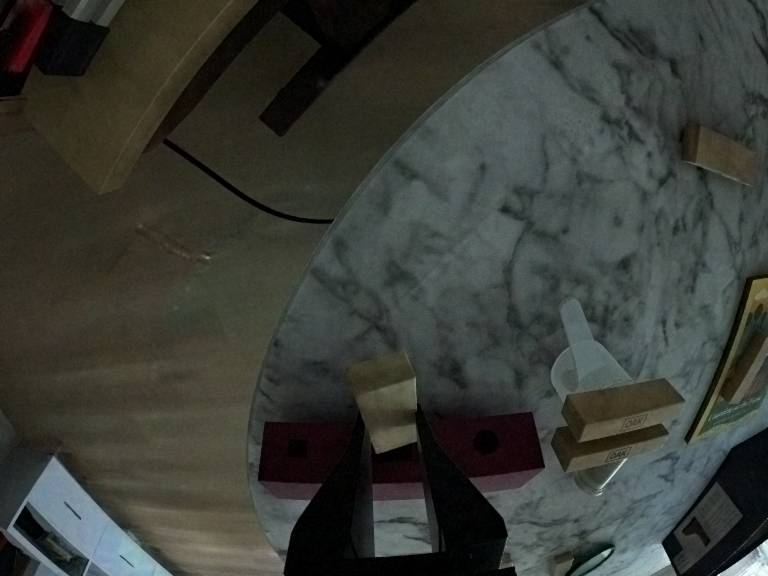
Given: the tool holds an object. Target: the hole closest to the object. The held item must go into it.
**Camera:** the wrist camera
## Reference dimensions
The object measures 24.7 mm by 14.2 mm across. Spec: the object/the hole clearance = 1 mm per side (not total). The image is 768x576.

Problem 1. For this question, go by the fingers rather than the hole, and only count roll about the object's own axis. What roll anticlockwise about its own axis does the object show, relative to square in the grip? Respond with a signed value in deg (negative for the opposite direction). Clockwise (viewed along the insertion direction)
+14

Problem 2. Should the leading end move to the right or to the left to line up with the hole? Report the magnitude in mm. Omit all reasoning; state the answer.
0 mm

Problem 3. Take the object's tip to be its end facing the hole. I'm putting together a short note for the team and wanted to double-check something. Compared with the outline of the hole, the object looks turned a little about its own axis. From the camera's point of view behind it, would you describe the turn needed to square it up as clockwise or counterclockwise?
Clockwise

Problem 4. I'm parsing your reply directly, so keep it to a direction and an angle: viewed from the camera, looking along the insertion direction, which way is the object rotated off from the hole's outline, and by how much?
counterclockwise 15°

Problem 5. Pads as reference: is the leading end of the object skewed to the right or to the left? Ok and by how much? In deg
0 deg

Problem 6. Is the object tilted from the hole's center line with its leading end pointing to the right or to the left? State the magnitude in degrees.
Right, 5 deg

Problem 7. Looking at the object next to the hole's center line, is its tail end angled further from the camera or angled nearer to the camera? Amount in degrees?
Nearer, 2 deg

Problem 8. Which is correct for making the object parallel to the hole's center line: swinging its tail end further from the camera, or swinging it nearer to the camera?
Further

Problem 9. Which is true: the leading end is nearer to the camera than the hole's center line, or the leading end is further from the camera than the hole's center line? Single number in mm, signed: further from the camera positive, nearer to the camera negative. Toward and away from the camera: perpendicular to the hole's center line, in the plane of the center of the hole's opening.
+2

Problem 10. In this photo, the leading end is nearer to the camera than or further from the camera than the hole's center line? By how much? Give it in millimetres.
Further, 2 mm
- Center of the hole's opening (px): (392, 448)
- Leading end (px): (393, 437)
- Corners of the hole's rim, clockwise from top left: (369, 436), (414, 434), (416, 460), (370, 461)
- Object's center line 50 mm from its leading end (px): (385, 399)
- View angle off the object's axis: 20 deg
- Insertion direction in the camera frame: [-0.01, 0.69, 0.72]
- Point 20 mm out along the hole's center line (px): (393, 436)
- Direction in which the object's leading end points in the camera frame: [0.09, 0.67, 0.73]
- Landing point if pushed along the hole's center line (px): (392, 445)
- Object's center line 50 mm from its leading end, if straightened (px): (396, 397)
